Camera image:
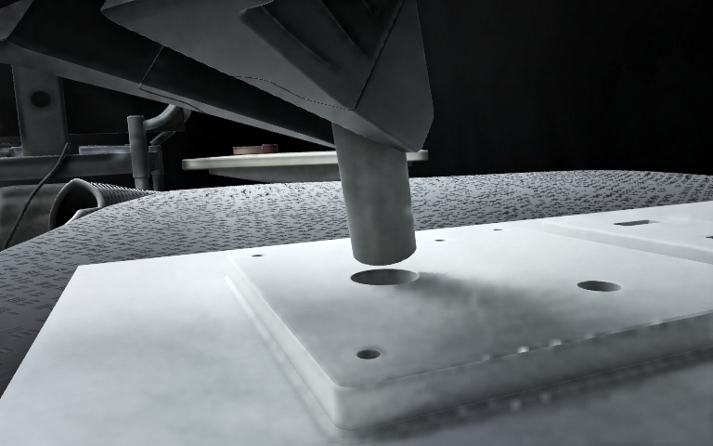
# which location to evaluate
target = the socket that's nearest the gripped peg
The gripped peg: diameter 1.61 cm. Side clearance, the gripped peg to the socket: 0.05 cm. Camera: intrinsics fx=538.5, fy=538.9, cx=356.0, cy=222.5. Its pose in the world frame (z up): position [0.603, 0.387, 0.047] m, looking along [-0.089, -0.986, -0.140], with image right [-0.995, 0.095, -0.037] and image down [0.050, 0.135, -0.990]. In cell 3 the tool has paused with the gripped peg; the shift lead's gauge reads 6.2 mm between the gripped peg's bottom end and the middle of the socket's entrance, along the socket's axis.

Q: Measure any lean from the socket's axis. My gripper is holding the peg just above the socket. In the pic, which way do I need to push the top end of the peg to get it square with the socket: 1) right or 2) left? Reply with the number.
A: 1

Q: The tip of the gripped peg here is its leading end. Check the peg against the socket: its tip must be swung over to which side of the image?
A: Left

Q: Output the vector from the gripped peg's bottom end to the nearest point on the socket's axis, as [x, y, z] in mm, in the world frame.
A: [0.3, 0.5, 0.0]

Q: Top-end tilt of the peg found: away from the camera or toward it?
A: The top end is tilted 15° toward the camera.

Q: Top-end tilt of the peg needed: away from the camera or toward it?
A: The top end needs tilting 15° away from the camera.

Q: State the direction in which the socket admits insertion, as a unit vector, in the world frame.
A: [0.00, 0.00, -1.00]
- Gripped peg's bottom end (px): [384, 251]
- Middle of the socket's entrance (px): [384, 276]
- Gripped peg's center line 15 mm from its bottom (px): [377, 196]
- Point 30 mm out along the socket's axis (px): [381, 156]
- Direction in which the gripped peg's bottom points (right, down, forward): [0.14, 0.91, 0.38]
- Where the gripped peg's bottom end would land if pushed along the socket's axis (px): [385, 275]
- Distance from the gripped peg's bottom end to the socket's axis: 0.6 mm
